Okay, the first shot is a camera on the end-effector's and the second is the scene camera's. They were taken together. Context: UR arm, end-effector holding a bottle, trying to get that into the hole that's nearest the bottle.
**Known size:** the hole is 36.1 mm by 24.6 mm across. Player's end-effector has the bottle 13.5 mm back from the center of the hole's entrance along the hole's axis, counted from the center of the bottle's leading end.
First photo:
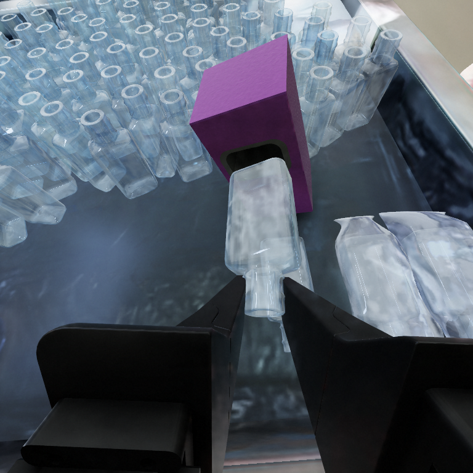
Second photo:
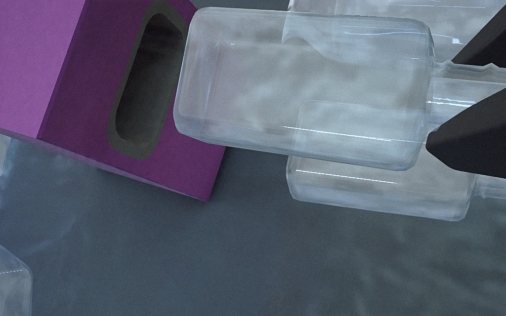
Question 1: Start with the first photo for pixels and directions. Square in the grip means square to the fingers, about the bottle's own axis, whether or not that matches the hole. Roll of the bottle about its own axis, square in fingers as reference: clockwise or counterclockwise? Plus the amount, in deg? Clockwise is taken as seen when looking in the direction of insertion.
Counterclockwise, 27.4 deg
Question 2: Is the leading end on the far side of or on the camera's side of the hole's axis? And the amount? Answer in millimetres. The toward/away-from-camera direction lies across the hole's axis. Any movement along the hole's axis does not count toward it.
Camera's side, 3.0 mm
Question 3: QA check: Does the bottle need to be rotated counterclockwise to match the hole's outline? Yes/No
No
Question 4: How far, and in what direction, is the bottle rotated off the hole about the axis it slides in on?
4.1 degrees counterclockwise
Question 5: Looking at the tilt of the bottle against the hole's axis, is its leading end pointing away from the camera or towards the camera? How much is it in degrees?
Away, 5.3 deg
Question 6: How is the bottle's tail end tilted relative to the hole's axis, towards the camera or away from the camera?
Towards
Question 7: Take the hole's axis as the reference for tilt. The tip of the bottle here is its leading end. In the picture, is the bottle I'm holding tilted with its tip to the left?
Yes
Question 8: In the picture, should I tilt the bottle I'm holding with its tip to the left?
No
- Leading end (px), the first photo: (260, 176)
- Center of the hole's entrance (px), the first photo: (255, 162)
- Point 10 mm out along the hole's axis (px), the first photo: (254, 174)
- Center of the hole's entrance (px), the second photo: (151, 82)
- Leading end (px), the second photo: (197, 75)
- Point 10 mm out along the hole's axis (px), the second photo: (182, 89)
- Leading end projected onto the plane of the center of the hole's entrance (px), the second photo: (154, 65)
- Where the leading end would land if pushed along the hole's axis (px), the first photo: (261, 159)
